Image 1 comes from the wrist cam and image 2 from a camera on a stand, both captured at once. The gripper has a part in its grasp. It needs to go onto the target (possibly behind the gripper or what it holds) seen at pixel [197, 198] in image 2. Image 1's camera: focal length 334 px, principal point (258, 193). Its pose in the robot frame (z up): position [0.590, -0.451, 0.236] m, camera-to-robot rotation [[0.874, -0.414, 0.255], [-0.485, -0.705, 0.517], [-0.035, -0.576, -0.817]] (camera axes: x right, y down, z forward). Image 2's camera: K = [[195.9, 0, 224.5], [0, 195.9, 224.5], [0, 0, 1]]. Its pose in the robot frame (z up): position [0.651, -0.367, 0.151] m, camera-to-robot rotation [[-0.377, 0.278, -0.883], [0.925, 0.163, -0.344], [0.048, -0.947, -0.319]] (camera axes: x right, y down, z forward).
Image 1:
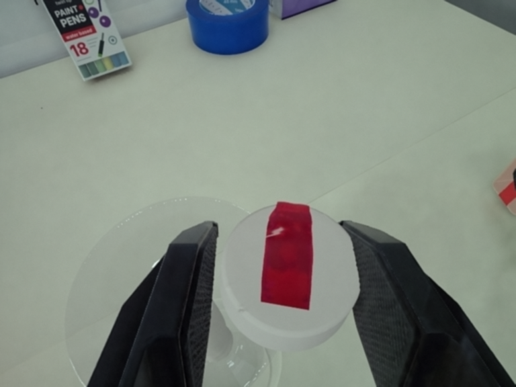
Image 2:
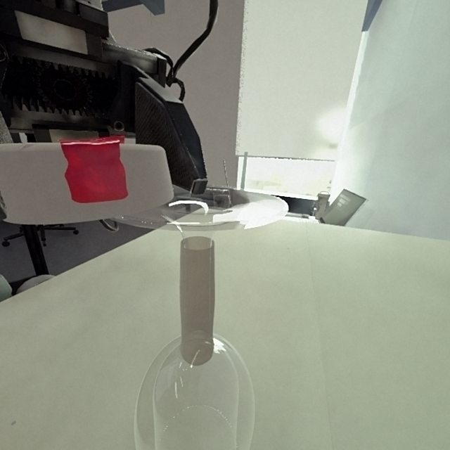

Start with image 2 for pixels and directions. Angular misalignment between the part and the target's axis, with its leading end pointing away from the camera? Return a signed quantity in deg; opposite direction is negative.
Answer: 0

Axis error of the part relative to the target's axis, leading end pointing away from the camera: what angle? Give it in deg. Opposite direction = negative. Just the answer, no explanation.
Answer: 0

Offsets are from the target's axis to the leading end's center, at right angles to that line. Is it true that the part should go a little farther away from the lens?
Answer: Yes

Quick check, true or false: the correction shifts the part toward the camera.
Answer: False

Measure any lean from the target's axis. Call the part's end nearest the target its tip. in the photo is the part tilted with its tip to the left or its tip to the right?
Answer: right
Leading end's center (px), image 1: (286, 279)
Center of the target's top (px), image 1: (180, 288)
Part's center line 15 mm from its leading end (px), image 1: (292, 260)
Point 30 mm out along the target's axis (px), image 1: (151, 244)
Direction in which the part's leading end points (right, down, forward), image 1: [-0.03, 0.56, 0.83]
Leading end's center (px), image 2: (102, 201)
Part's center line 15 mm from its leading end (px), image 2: (89, 145)
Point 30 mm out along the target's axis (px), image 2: (198, 114)
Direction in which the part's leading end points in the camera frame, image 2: [0.01, 0.94, 0.34]
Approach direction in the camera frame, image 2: [-0.05, 0.95, 0.32]
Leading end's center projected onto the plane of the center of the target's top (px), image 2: (103, 209)
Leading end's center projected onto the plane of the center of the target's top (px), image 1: (286, 282)
